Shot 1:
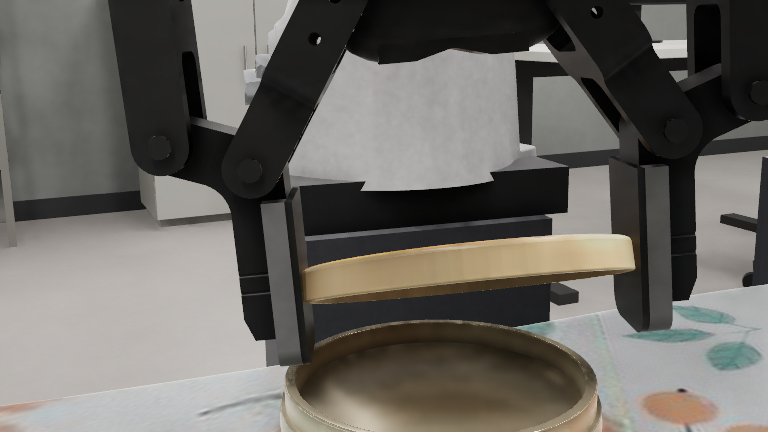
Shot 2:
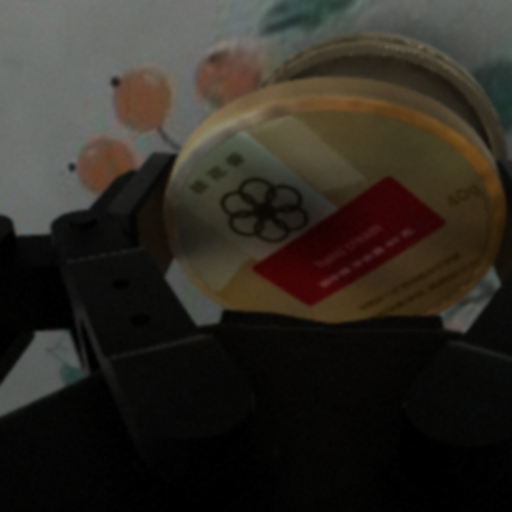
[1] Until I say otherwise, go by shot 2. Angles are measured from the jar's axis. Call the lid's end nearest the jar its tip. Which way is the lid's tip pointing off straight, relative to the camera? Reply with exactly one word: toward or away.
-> toward
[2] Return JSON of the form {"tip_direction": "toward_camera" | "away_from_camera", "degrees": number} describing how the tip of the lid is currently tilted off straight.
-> {"tip_direction": "toward_camera", "degrees": 19}
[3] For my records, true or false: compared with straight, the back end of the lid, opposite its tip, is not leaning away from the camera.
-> False
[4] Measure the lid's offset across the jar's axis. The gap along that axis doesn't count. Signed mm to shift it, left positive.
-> -6.3 mm
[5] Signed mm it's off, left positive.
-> 6.3 mm
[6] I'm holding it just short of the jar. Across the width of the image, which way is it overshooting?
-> To the left.
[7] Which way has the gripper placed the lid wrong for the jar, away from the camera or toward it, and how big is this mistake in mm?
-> Away from the camera, 1.3 mm.
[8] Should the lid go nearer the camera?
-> Yes
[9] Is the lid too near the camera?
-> No
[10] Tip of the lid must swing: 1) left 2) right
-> 2
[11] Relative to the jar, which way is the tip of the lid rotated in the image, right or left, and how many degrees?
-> Left, 6 degrees
